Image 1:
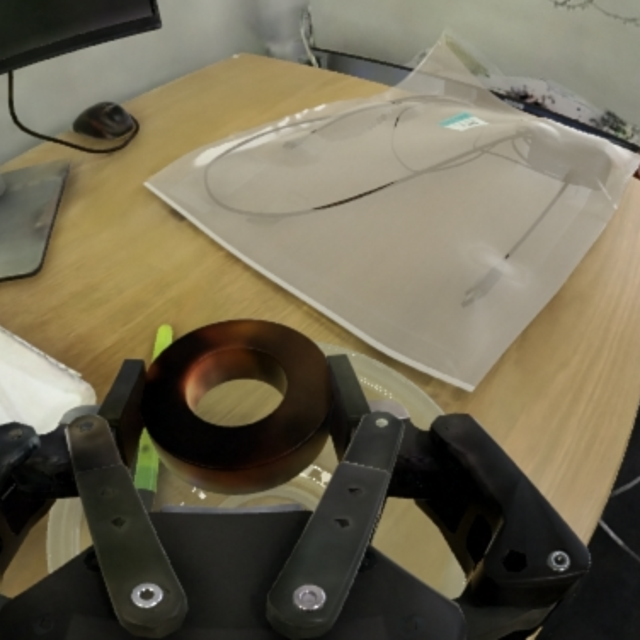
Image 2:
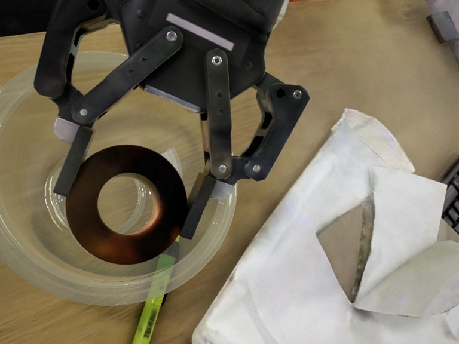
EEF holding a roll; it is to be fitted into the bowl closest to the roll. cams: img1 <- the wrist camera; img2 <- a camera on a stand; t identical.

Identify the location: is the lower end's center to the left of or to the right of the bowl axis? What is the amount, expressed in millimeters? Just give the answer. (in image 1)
Left, 0.9 mm

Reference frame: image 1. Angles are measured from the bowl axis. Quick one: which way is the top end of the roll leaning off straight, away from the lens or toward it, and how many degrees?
Away from the lens, 9.1°

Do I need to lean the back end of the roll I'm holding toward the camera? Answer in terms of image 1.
Yes.

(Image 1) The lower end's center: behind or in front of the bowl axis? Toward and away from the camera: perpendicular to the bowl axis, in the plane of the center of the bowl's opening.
Behind

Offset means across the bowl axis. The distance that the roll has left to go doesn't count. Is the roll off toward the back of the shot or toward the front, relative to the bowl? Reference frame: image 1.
Toward the back
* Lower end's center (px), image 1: (240, 415)
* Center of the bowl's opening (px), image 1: (266, 520)
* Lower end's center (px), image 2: (124, 205)
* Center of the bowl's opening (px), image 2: (120, 166)
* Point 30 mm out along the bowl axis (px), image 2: (132, 152)
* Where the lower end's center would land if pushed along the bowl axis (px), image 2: (113, 214)
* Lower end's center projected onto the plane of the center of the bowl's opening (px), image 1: (247, 445)
